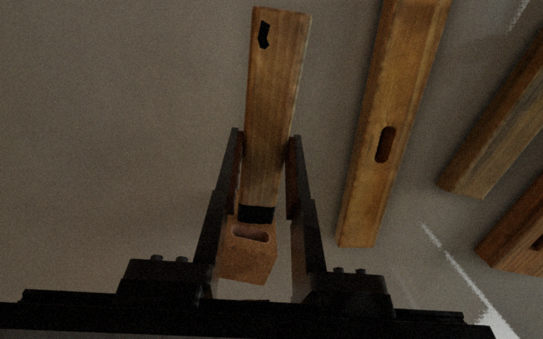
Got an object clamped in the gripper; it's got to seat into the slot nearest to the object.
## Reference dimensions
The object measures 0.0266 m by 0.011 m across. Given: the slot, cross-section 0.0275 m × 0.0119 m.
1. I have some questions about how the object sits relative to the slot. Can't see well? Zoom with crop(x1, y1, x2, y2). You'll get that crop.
crop(160, 60, 360, 260)
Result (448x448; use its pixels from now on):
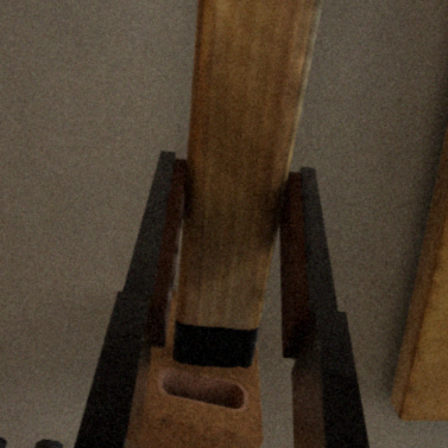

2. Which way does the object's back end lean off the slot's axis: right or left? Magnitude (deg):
left, 9°

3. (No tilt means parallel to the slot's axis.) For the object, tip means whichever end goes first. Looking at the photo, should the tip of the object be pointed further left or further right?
It should be pointed further left.

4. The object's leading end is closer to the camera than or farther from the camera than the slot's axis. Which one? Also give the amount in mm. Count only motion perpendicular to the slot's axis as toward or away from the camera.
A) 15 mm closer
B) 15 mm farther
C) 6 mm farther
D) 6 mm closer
C

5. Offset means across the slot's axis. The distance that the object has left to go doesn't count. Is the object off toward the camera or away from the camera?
away from the camera

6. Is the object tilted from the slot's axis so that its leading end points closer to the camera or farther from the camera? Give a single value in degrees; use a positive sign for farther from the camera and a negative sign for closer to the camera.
10

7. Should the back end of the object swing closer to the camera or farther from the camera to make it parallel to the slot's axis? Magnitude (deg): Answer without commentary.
farther, 10°
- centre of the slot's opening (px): [204, 389]
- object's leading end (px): [212, 356]
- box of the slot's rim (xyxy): [162, 370, 243, 408]
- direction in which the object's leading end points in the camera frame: [-0.13, 0.80, 0.59]
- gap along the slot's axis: 9 mm
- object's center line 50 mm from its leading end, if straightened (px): [261, 228]
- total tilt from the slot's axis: 14°
